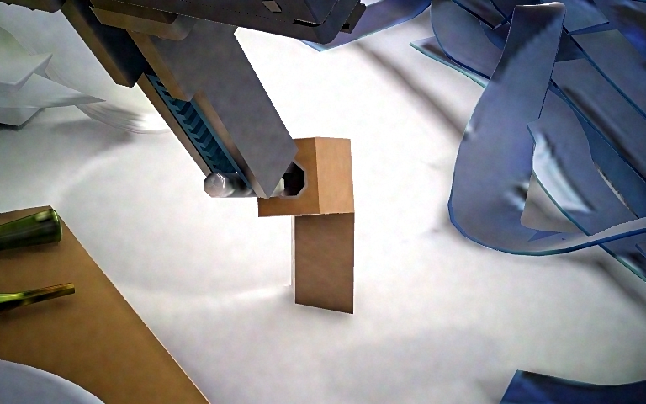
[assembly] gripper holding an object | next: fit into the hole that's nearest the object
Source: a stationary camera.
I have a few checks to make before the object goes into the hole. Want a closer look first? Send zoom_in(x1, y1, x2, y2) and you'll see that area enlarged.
zoom_in(230, 120, 340, 230)
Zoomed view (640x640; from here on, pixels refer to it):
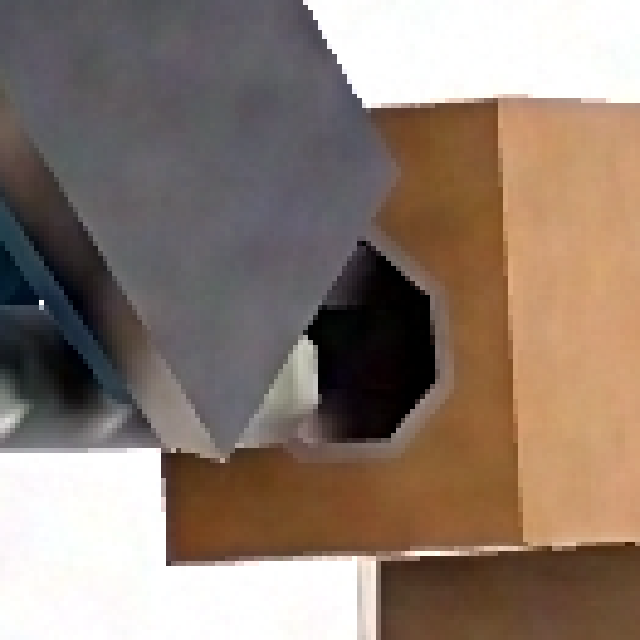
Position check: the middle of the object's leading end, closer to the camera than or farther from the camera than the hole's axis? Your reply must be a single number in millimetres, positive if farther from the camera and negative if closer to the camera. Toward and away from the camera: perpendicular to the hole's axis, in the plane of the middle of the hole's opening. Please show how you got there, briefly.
Leading end at (263, 378), hole at (337, 342)
Gap along the axis ≈ 2.7 mm
Pushed straight in, it lands at (286, 378)
Its miss has a component of 51.1 px farther from the camera
Scale that way ≈ 18.84 px/mm
Offset = 51.1 / 18.84 = 2.7 mm
Answer: 2.7
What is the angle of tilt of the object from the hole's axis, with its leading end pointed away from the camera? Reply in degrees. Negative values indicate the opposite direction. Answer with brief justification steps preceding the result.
Leading end at (263, 378)
20 mm back along its center line: (78, 378)
If it were straight, that would be at (85, 378)
The difference has a component of 7.0 px farther from the camera
At about 19.46 px/mm, that's 7.0 / 19.46 = 0.4 mm
Its rear end leans asin(0.4 / 20) = 1° that way, so its leading end points closer to the camera
Answer: -1
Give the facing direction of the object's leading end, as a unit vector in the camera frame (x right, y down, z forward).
[0.40, -0.01, 0.91]
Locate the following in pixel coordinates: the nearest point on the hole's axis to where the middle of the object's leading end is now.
(314, 342)
